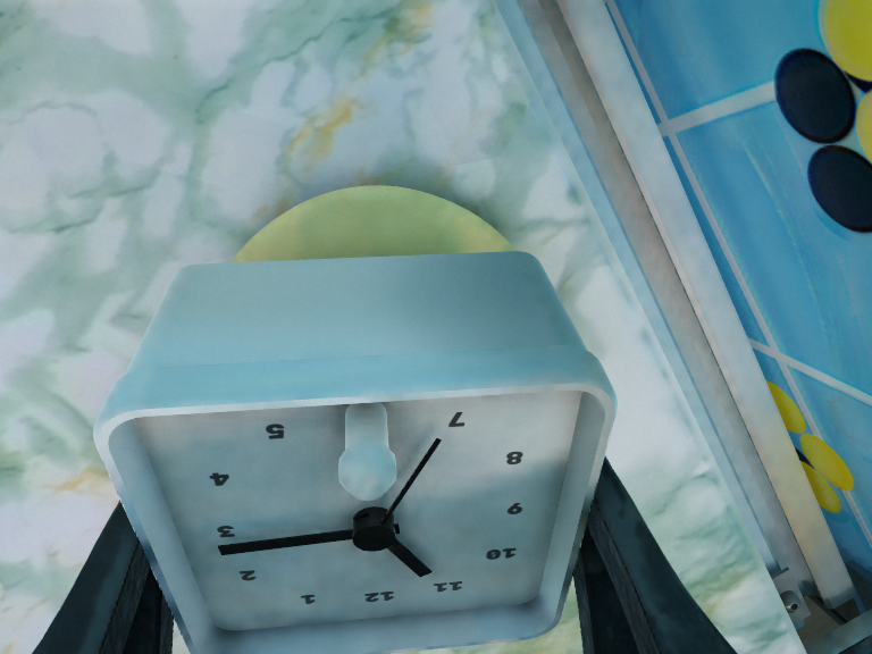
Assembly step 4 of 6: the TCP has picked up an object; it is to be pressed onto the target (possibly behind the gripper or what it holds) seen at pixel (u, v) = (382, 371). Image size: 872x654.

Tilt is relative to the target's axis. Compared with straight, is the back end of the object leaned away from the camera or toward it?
Away from the camera
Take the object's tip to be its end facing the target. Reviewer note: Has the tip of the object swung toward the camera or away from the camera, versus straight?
The tip has swung 25° toward the camera.
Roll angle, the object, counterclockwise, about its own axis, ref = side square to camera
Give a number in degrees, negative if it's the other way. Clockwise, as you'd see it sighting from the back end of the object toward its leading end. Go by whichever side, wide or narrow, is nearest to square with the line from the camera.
1
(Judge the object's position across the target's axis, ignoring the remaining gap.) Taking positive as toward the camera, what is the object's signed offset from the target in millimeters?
+3.6 mm
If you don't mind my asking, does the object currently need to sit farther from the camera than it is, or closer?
farther
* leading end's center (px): (369, 392)
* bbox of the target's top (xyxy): [200, 191, 554, 530]
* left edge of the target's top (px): (201, 391)
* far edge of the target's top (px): (398, 530)
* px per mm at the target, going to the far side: 3.4
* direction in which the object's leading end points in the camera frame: [-0.11, -0.61, 0.79]
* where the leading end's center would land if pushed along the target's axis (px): (367, 360)
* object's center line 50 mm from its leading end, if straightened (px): (375, 487)
